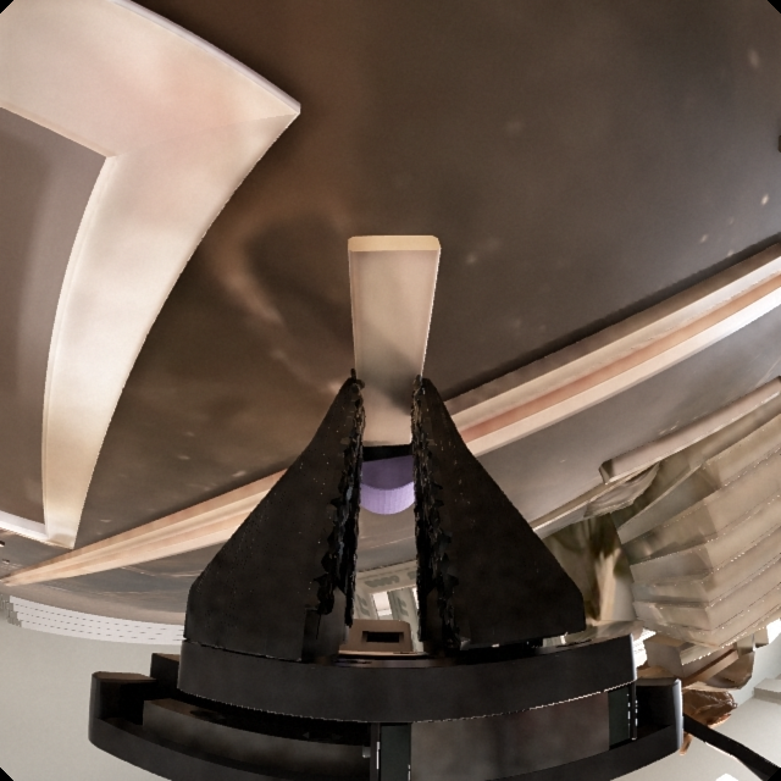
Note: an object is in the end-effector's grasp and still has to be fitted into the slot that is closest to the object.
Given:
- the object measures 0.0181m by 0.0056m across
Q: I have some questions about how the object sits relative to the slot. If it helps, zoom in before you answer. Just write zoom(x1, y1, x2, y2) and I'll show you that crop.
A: zoom(270, 270, 490, 490)
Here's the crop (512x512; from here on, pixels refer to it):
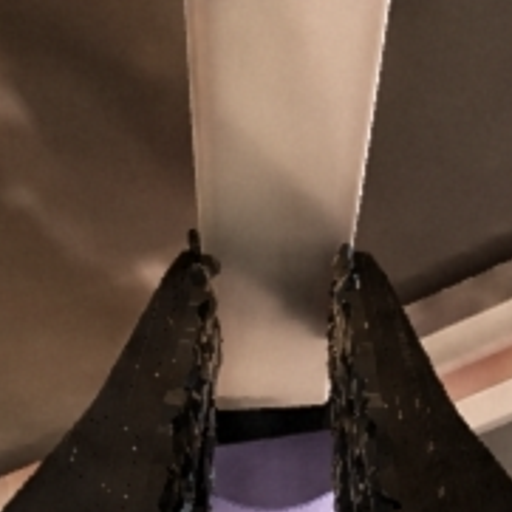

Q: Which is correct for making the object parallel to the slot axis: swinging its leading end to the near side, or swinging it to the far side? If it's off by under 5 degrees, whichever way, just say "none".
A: none

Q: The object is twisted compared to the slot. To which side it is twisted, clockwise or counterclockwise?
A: Clockwise

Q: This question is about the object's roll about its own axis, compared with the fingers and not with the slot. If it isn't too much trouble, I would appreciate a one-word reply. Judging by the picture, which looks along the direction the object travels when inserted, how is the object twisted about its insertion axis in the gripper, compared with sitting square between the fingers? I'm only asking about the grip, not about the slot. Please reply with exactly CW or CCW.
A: CCW

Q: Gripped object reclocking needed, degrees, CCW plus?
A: -4.9°
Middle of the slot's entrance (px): (271, 415)
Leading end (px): (269, 391)
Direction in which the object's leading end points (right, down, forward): [-0.03, 0.58, 0.82]
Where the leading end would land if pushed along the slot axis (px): (269, 413)
